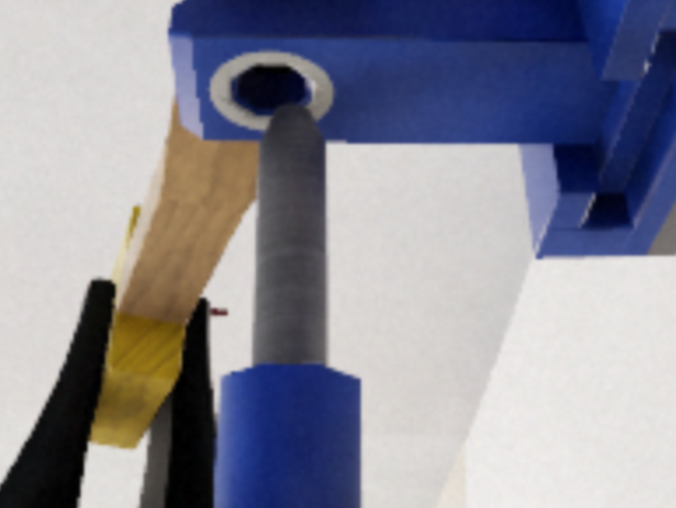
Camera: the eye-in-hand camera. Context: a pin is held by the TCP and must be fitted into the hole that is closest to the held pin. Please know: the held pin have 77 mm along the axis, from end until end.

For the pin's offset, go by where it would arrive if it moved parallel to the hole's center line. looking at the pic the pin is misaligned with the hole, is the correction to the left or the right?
to the left
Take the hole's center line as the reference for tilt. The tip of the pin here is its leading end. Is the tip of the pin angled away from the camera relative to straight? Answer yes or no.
no
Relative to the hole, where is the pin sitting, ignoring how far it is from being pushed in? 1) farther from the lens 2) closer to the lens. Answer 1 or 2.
1
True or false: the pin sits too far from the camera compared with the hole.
True
